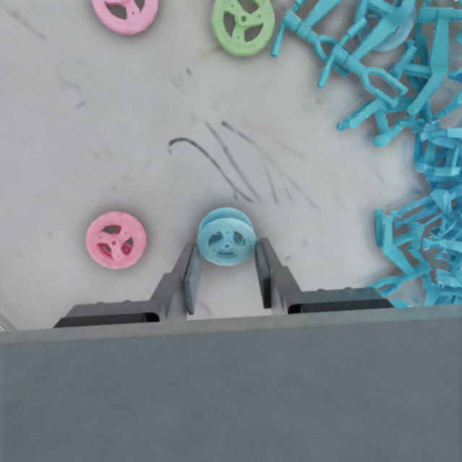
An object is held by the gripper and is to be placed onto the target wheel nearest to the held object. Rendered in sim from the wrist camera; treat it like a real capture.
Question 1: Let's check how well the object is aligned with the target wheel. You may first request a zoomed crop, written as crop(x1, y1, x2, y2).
crop(170, 190, 270, 290)
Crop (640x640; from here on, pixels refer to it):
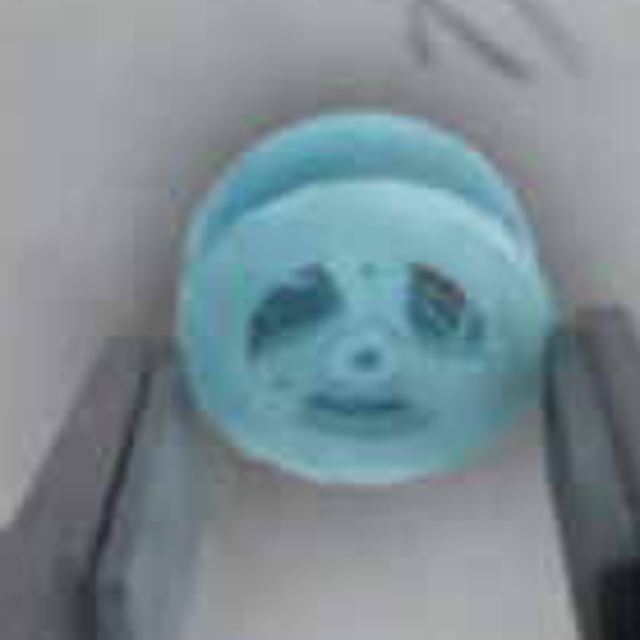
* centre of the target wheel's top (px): (360, 295)
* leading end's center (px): (365, 319)
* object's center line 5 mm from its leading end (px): (366, 359)
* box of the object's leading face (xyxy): [182, 170, 545, 450]
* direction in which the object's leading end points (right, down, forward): [-0.03, -0.62, 0.79]
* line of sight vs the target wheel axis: 15 degrees
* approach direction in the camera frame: [-0.07, -0.24, 0.97]
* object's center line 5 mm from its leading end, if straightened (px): (368, 336)
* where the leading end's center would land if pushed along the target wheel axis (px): (361, 301)
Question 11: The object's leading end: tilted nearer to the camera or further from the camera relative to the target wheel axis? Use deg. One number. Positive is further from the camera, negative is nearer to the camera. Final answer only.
-23
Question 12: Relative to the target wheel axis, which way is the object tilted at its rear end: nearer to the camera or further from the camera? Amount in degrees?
23 degrees further
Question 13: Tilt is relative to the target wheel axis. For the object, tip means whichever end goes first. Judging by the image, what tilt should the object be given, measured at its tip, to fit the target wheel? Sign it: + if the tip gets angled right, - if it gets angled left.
-7°
